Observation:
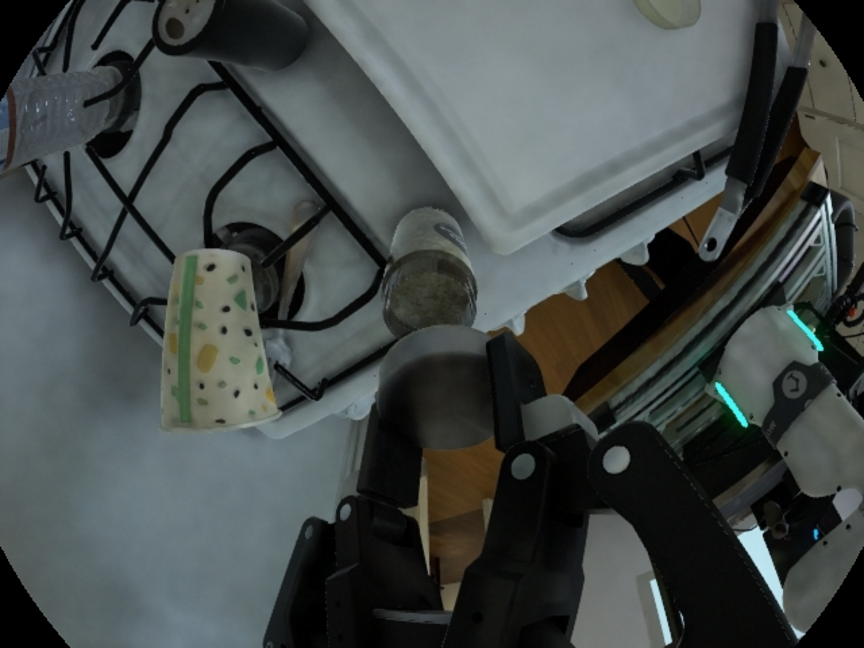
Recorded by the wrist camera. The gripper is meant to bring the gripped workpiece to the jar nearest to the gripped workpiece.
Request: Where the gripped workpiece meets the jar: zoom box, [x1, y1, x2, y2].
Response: [320, 240, 540, 460]
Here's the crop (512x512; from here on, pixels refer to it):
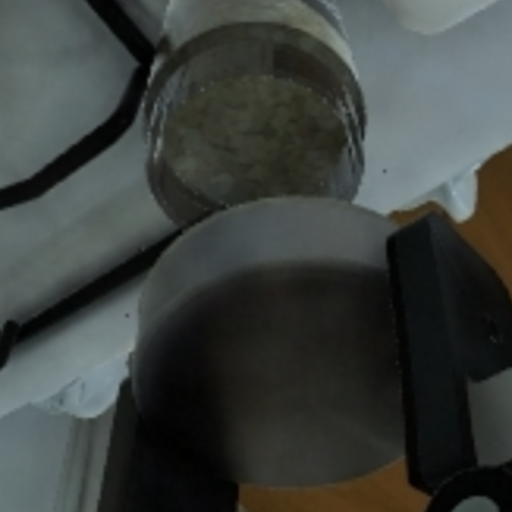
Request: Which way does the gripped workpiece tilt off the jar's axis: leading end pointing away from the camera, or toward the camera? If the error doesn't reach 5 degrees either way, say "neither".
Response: neither
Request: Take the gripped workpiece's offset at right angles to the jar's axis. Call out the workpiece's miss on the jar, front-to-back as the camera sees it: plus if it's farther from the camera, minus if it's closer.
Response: +6.8 mm
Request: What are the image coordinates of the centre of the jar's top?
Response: (254, 167)
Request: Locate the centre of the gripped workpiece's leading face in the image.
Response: (294, 325)
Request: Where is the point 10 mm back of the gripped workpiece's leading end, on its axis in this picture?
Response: (297, 374)
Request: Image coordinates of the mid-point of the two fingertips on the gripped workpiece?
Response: (305, 320)
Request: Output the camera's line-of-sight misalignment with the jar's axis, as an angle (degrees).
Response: 32 degrees
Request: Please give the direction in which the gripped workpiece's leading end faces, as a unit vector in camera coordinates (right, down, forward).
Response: [-0.01, -0.53, 0.85]
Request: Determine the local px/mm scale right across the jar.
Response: 5.7
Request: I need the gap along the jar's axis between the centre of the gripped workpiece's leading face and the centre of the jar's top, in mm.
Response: 32.7 mm
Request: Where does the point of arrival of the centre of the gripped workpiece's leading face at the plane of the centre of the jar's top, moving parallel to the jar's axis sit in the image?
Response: (285, 198)
